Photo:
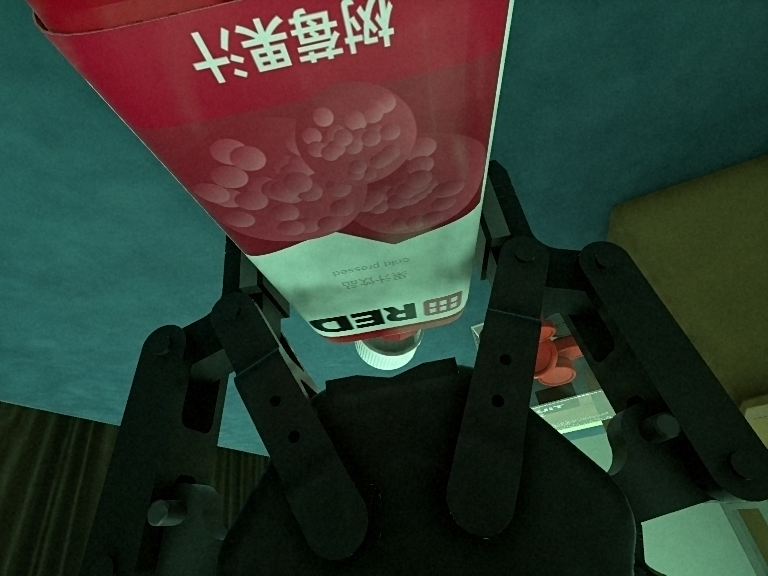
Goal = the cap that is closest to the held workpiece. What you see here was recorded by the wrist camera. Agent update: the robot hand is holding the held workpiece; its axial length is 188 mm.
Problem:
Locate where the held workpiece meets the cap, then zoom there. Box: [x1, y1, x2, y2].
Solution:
[280, 120, 610, 450]
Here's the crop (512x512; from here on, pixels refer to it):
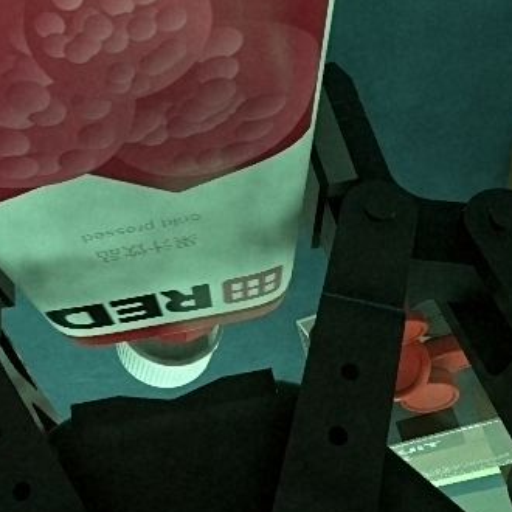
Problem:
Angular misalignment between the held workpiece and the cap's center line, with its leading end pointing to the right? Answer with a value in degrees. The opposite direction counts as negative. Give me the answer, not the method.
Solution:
11
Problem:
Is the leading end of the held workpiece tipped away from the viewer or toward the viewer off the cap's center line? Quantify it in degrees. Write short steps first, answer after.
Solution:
Leading end at (178, 294)
50 mm back along its center line: (159, 226)
If it were straight, that would be at (204, 200)
The difference has a component of 32.0 px toward the viewer
At about 3.0 px/mm, that's 32.0 / 3.0 = 10.7 mm
Its tail end leans asin(10.7 / 50) = 12° that way, so its leading end points away from the viewer
Answer: away, 12°
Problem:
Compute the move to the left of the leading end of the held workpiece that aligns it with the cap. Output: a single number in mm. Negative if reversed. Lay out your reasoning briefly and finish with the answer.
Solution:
Leading end at (178, 294), cap at (170, 315)
Gap along the axis ≈ 18.1 mm
Pushed straight in, it lands at (171, 319)
Its miss has a component of 2.1 px to the right
Scale that way ≈ 2.82 px/mm
Offset = 2.1 / 2.82 = 0.7 mm
Answer: 0.7
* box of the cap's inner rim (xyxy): [122, 275, 218, 360]
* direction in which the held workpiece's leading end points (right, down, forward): [0.13, 0.40, 0.91]
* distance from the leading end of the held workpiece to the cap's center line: 1.6 mm
